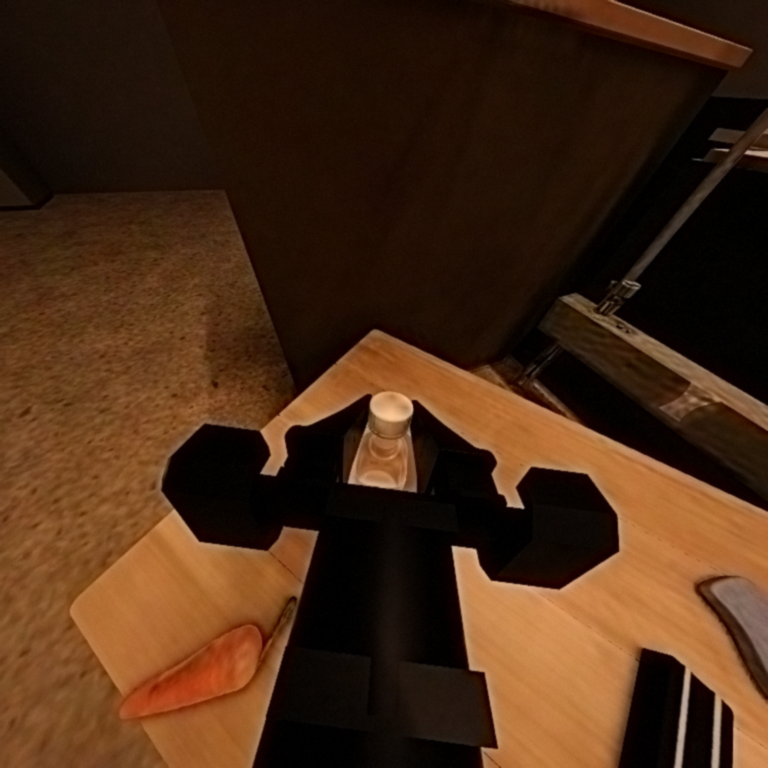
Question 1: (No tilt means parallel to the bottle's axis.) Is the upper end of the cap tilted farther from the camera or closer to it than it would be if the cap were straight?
farther
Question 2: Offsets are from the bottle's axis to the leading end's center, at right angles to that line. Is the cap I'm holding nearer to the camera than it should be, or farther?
It's nearer than it should be.
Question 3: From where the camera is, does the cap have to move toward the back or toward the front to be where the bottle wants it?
back
